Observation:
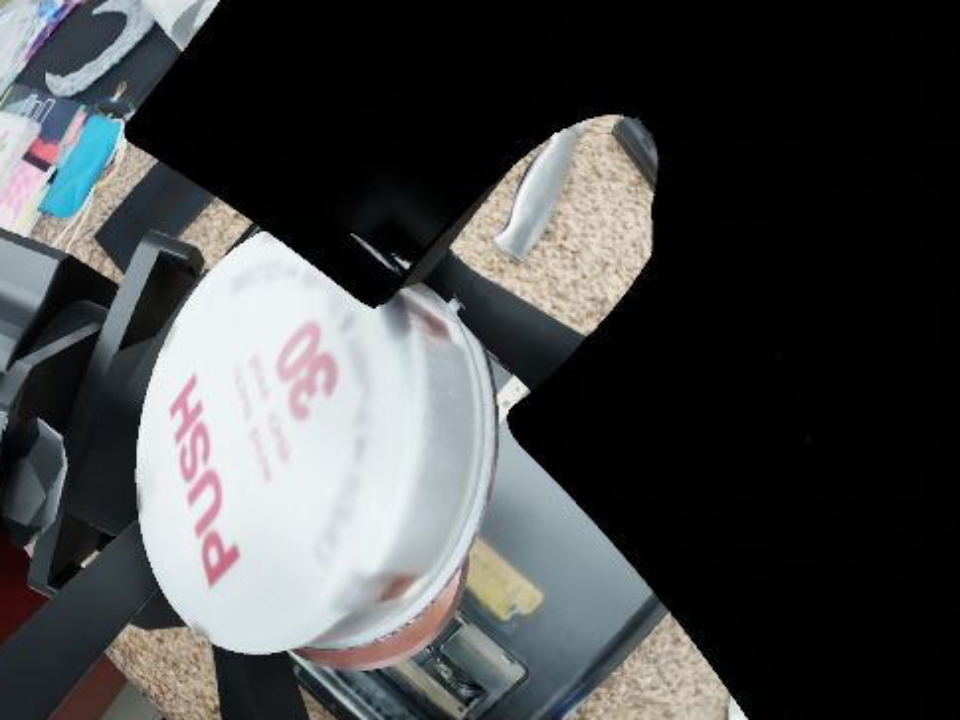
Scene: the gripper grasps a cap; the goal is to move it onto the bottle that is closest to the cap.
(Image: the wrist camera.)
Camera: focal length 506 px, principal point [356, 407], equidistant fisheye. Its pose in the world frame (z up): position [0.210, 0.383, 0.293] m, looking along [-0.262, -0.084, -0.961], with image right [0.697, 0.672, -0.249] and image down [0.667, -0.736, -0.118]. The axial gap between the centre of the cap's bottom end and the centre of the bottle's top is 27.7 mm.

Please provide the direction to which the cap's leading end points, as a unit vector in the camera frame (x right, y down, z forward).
[0.65, 0.20, 0.73]
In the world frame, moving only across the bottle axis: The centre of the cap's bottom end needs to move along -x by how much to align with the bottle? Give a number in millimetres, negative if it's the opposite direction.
-13
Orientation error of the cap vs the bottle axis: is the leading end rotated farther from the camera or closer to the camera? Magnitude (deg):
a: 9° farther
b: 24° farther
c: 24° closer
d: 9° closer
c
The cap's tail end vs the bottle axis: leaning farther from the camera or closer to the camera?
Farther
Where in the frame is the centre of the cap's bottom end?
[310, 443]
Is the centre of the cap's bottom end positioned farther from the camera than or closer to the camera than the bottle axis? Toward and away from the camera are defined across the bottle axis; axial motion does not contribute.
Closer
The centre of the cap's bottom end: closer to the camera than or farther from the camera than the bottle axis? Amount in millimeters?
Closer, 8 mm
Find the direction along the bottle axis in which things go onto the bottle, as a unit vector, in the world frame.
[0.00, 0.00, -1.00]
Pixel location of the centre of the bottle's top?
[343, 555]
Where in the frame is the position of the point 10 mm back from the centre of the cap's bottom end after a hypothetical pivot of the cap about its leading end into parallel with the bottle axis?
[283, 439]
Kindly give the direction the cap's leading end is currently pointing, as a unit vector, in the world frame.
[0.39, 0.23, -0.89]
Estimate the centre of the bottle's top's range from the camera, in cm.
10.2 cm
